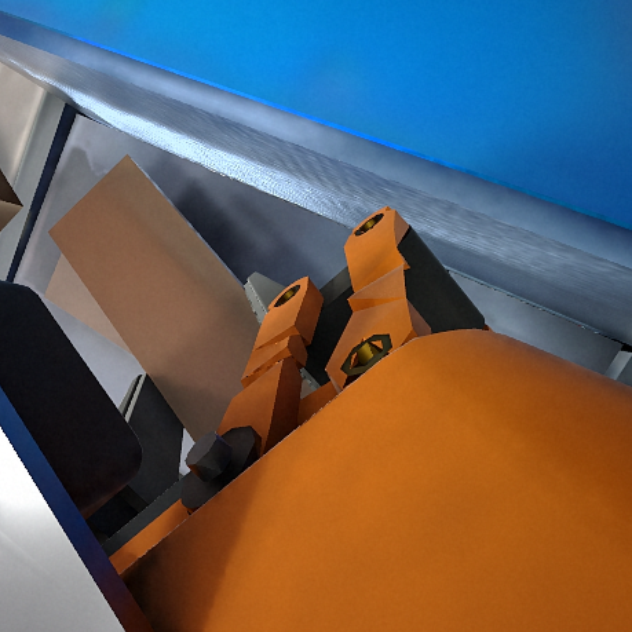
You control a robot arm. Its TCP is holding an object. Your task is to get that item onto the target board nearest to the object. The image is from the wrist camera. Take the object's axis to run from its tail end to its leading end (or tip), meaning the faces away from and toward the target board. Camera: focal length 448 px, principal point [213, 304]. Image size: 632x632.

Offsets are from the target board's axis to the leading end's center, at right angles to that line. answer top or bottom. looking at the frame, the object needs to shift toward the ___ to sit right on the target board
top
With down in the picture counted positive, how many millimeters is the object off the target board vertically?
9.3 mm
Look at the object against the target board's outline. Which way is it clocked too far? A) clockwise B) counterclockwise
A
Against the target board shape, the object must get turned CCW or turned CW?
CCW
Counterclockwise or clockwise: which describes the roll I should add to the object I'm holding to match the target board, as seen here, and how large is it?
Counterclockwise, 19.9°.
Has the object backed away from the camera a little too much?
No
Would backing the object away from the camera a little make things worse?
No
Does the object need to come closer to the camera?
No.
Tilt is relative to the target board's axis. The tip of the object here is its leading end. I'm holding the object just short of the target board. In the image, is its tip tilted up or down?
Down
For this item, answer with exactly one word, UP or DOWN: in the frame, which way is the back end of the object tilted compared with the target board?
UP
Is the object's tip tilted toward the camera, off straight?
No.
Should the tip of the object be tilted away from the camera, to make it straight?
No
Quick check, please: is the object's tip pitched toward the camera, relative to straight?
No
